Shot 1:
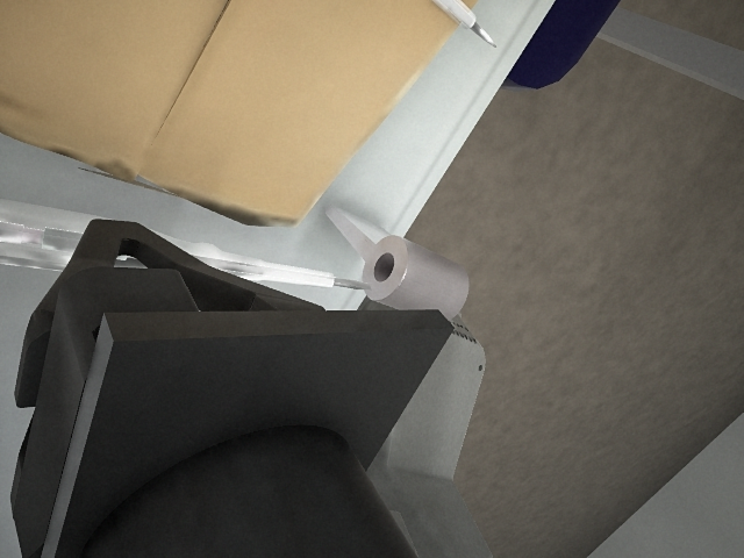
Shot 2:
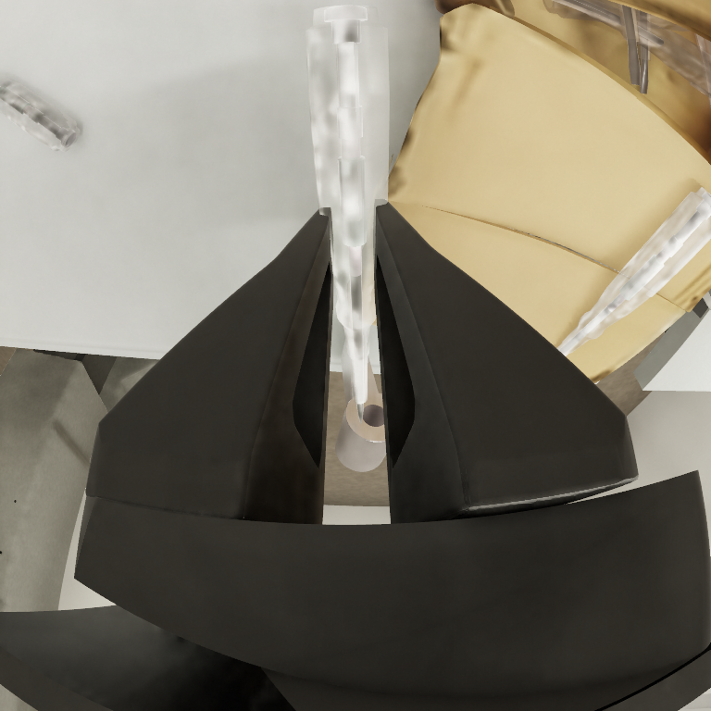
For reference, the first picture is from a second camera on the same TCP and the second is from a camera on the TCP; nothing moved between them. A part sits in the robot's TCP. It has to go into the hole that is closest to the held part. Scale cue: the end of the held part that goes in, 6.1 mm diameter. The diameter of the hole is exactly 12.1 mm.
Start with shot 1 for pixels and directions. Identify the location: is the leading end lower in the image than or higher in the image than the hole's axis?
lower
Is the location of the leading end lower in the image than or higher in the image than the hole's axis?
lower
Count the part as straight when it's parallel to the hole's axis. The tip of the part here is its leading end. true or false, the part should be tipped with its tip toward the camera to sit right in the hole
false
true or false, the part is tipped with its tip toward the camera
true
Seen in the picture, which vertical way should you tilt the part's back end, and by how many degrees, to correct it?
Up, 11°
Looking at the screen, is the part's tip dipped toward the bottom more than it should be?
No
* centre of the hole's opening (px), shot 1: (383, 267)
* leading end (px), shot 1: (369, 286)
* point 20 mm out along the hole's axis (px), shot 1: (343, 250)
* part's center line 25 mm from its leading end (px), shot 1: (310, 277)
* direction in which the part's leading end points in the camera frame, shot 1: [0.86, 0.13, 0.49]
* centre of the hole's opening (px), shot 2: (374, 415)
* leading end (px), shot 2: (360, 419)
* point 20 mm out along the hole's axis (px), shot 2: (385, 390)
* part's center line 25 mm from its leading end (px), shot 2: (359, 385)
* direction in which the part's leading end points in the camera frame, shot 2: [0.03, 0.66, 0.75]
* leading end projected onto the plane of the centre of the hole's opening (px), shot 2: (358, 424)
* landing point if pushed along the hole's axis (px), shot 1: (378, 290)
